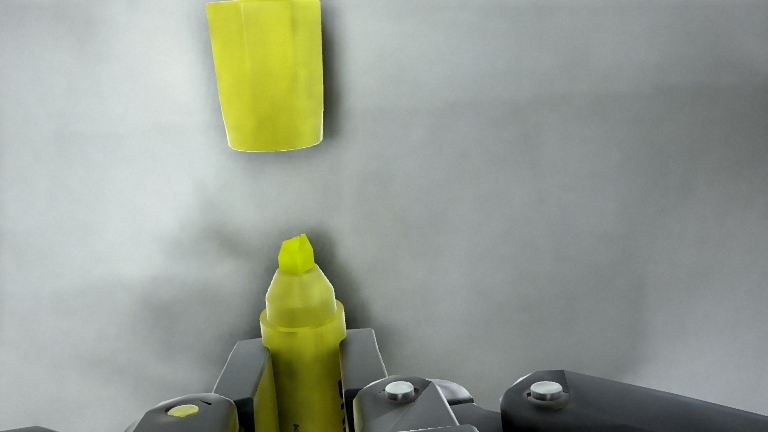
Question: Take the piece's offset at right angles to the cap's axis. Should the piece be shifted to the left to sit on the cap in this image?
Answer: Yes

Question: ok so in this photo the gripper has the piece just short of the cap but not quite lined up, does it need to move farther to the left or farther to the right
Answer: farther to the left
